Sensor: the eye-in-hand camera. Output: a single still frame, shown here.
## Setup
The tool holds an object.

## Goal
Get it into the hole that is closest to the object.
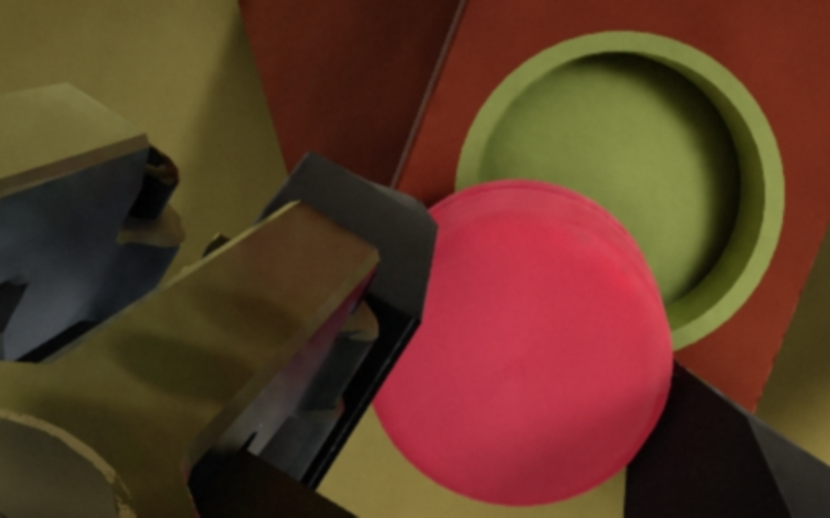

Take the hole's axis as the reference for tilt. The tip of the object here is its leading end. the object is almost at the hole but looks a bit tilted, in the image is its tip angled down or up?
its tip is angled up.

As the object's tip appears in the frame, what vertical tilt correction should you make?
Tip tilted down

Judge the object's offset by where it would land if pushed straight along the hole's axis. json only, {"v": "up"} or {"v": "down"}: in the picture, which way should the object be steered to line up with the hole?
{"v": "up"}

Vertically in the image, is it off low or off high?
Low

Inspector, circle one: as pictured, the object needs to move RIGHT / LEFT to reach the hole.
Right

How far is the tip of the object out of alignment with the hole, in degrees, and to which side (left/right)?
6 degrees, right

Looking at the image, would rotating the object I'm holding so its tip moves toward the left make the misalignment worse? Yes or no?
No
